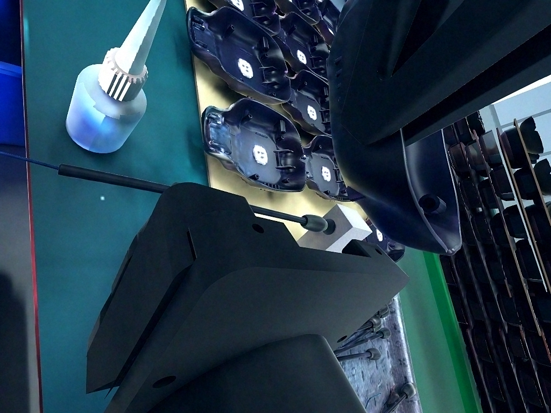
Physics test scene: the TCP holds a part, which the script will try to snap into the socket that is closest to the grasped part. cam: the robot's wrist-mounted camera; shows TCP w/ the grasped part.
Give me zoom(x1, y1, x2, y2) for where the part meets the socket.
zoom(260, 170, 360, 270)
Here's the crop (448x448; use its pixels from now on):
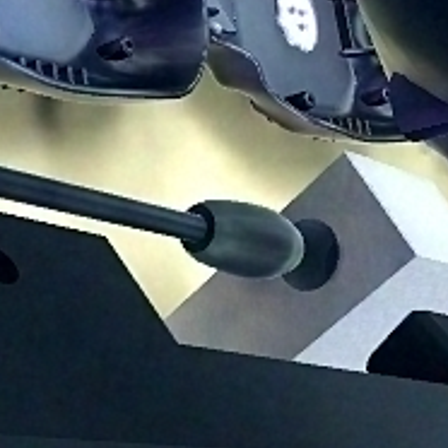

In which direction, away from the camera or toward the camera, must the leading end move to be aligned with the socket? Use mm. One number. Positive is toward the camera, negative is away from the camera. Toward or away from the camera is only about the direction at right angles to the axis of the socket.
-4.0

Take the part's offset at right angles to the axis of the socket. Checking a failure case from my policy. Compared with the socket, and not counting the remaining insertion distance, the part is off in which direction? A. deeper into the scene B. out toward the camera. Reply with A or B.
B

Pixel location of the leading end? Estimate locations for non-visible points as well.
(284, 248)

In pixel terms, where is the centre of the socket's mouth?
(307, 254)

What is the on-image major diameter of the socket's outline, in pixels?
73 px

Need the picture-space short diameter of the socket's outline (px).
61 px

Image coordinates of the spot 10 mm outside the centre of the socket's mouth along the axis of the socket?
(279, 248)

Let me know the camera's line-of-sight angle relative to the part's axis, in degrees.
36 degrees

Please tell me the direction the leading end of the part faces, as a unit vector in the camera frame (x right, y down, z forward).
[0.72, 0.18, 0.67]

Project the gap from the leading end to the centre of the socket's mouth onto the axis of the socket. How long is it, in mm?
13.9 mm

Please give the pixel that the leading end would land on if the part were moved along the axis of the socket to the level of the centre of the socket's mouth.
(323, 257)

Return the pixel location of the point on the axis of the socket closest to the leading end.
(268, 245)
